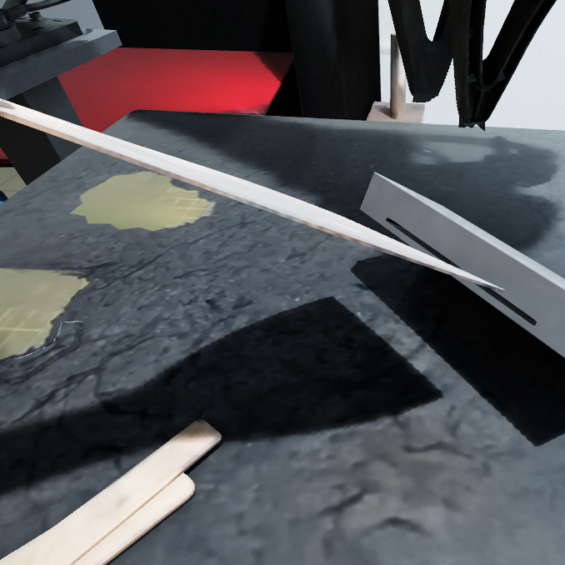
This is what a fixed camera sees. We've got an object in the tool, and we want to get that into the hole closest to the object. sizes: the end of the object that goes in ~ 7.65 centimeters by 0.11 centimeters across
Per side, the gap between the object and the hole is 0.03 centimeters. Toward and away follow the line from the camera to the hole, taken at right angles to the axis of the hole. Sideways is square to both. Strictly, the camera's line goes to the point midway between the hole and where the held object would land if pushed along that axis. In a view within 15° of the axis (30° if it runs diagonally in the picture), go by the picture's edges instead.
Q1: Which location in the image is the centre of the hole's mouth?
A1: (450,263)

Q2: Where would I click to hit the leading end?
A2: (411,248)

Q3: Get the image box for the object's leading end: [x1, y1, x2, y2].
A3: [344, 219, 506, 290]

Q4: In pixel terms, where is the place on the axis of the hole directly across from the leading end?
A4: (418,252)

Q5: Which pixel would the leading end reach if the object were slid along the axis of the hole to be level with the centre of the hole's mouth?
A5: (443,259)

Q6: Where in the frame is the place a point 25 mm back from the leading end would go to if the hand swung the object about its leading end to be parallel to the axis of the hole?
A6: (347,226)

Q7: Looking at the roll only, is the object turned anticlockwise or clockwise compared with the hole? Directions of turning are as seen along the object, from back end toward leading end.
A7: anticlockwise

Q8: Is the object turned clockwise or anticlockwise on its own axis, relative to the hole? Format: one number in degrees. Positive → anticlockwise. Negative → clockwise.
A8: 8

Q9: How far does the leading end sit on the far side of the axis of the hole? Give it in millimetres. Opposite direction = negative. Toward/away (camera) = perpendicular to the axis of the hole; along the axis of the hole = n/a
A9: 3.4

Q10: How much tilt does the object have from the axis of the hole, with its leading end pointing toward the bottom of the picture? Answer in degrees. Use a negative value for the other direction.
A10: 0

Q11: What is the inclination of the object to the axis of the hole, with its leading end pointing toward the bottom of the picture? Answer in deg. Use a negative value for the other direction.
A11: 0
